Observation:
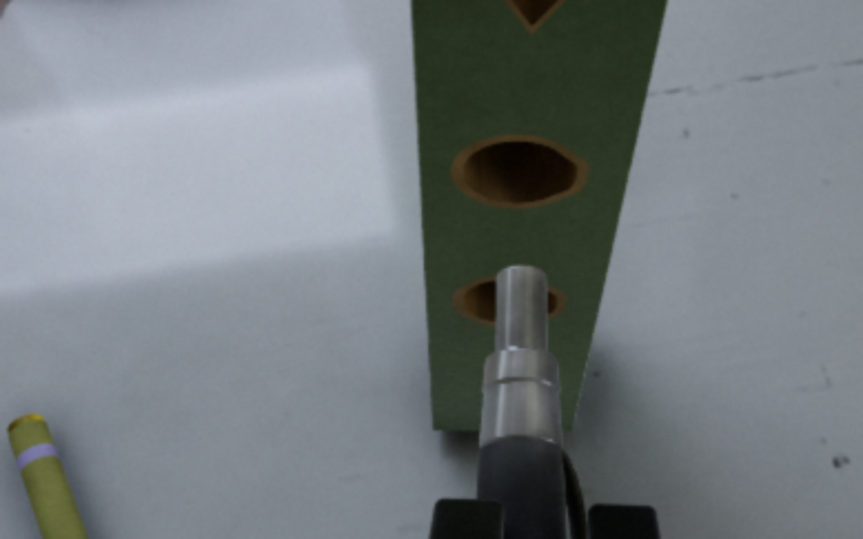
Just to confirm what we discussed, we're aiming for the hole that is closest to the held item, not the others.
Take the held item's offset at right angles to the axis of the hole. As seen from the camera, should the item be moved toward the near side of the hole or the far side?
far
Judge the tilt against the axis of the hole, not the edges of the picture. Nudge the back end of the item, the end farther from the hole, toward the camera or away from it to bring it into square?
Toward the camera
